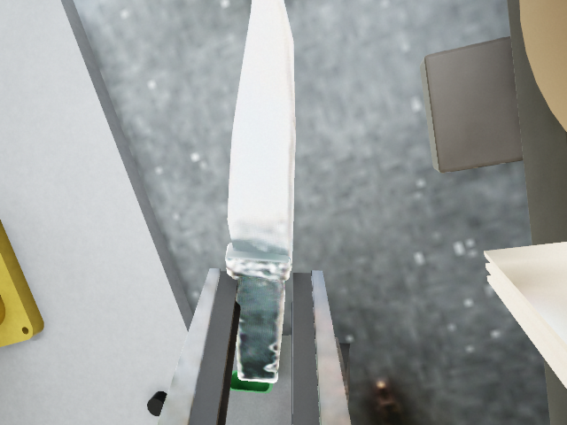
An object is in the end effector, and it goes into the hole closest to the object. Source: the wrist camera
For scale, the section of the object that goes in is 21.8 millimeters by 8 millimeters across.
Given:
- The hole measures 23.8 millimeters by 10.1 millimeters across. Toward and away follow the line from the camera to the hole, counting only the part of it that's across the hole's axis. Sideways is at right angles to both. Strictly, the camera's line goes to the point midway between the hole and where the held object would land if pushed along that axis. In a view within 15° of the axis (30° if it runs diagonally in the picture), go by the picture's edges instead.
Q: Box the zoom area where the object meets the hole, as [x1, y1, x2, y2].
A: [170, 265, 330, 425]
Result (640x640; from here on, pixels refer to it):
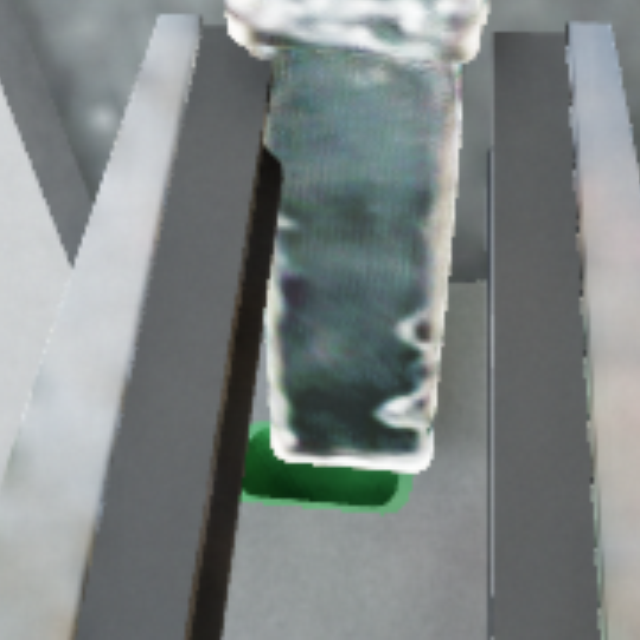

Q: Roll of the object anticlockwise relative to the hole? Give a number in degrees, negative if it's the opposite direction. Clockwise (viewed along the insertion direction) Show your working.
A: Across its leading end, its midline runs from (277, 438) to (430, 451)
Matched to the hole, that would run from (278, 431) to (429, 459)
So it's rolled about 6° anticlockwise
So: 6

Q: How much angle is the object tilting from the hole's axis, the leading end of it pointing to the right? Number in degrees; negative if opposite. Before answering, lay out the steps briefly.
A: Leading end at (353, 445)
50 mm back along its center line: (354, 247)
If it were straight, that would be at (246, 256)
The difference has a component of 96.6 px to the right
At about 8.84 px/mm, that's 96.6 / 8.84 = 10.9 mm
Its tail end leans asin(10.9 / 50) = 13° that way, so its leading end points to the left
So: -13

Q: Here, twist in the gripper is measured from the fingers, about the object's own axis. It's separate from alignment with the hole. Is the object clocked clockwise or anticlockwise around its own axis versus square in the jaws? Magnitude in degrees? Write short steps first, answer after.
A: Across its leading end, its midline runs from (277, 438) to (430, 451)
Square in the fingers, that would run from (276, 442) to (430, 448)
So it's rolled about 3° clockwise
So: Clockwise, 3°

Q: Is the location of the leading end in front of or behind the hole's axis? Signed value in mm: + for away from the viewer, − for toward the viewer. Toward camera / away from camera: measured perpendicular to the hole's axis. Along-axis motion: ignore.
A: -6.9

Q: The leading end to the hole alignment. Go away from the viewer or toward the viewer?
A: Away
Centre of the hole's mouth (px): (320, 466)
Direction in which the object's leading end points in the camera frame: [-0.04, 0.73, 0.68]
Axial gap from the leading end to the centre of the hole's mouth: 12.2 mm
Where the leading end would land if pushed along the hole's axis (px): (375, 483)
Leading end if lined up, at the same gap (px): (297, 428)
